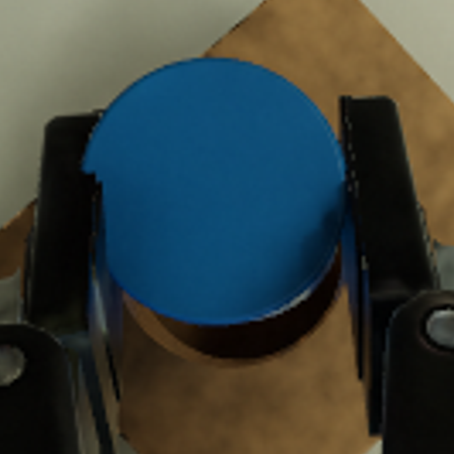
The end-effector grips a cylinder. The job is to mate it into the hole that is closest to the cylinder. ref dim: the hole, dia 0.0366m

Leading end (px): [242, 220]
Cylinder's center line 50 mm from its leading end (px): [226, 189]
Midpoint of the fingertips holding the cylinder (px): [220, 166]
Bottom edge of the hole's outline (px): [230, 367]
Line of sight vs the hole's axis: 4 degrees
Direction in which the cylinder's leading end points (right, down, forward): [-0.05, 0.15, 0.99]
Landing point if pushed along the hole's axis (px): [242, 221]
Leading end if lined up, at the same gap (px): [231, 246]

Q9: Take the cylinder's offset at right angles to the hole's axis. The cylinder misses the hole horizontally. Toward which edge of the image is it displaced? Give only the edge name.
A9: right

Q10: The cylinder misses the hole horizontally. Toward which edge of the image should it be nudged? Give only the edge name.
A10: left

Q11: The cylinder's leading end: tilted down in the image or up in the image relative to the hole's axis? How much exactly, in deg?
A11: Down, 1 degree

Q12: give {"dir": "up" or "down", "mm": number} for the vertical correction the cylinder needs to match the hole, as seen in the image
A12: {"dir": "down", "mm": 4}

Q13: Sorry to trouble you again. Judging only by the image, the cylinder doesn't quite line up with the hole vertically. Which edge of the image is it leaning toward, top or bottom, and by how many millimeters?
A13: Top, 4 mm
